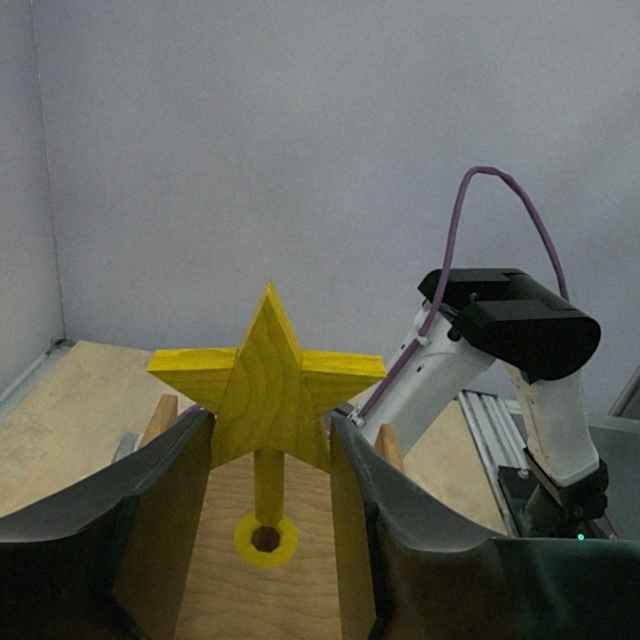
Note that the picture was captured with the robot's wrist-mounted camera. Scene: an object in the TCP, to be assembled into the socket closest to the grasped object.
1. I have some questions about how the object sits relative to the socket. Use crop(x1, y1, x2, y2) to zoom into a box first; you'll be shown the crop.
crop(180, 460, 340, 620)
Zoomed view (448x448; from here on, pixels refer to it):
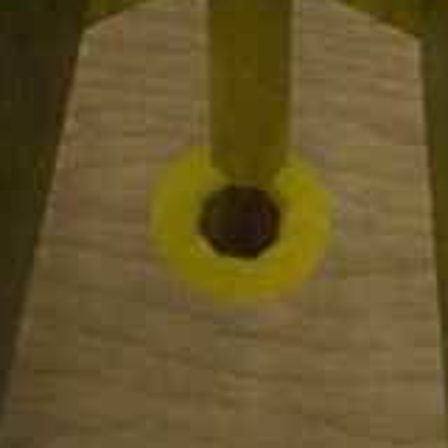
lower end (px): [250, 162]
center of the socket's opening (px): [241, 215]
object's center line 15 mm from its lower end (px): [250, 81]
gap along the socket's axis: 11 mm
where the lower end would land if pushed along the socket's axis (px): [240, 216]
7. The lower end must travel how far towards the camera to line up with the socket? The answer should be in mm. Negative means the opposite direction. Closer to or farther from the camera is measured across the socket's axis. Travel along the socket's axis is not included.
0
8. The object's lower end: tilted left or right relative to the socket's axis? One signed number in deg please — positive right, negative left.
7.3
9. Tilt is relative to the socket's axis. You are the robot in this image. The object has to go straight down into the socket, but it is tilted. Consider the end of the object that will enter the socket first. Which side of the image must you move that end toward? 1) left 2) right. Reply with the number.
1
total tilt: 7.3°
